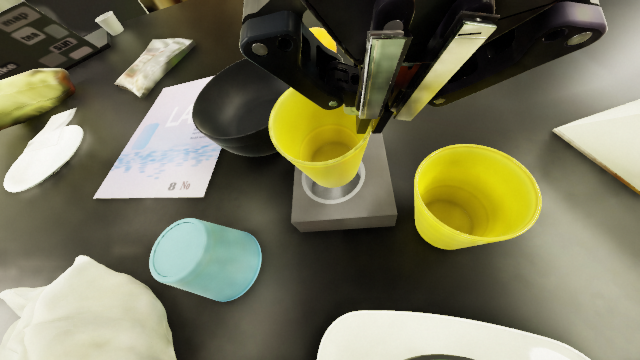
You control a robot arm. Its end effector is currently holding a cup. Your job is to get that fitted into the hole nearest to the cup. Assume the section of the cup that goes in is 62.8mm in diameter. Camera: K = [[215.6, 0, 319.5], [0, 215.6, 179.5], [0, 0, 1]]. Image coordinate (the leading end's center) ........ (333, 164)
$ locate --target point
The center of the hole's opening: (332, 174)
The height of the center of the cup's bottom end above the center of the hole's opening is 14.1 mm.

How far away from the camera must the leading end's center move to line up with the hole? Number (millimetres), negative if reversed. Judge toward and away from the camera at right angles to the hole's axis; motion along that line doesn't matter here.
-3
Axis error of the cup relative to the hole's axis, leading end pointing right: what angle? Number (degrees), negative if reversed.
0
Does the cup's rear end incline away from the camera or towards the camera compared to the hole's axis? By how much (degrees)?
Towards, 9 degrees
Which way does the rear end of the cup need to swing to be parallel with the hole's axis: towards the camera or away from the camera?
Away
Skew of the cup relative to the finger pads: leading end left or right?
Right
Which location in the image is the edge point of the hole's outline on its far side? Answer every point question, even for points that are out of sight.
(325, 152)
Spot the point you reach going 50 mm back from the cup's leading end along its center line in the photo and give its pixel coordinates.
(326, 139)
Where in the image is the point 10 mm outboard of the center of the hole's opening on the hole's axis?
(330, 169)
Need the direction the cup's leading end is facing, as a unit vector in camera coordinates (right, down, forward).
[0.18, 0.35, 0.92]
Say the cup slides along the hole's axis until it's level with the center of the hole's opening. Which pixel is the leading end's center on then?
(335, 170)
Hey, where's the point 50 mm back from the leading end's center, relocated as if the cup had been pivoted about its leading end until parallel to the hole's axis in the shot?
(323, 132)
